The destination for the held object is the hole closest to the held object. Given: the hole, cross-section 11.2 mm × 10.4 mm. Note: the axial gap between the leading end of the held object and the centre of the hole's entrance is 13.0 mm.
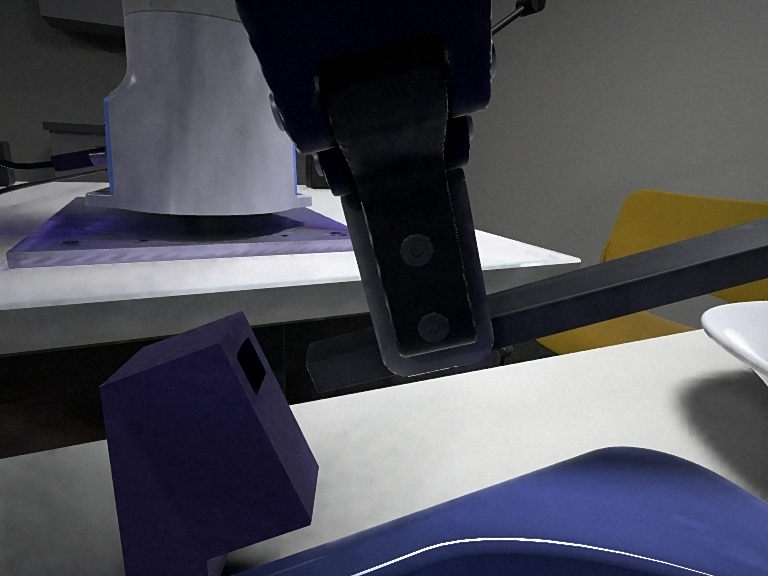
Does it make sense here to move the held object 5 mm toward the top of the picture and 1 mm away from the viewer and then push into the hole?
Not yet. Swing the held object's tail end 5° toward the top of the picture, pivoting on its leading end. Twist it 9° clockwise, as seen from its tail end. Then make that move, and slide it straight in.
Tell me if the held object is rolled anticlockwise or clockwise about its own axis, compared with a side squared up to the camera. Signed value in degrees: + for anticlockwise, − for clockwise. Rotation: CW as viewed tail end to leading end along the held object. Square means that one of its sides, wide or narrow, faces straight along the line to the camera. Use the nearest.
33
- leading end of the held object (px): [313, 368]
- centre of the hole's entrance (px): [251, 364]
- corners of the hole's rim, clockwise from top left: [247, 334], [266, 372], [256, 396], [235, 355]
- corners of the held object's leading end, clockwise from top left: [308, 342], [320, 371], [318, 395], [304, 364]
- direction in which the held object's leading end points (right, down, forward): [-0.96, 0.27, 0.07]
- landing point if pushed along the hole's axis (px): [258, 387]
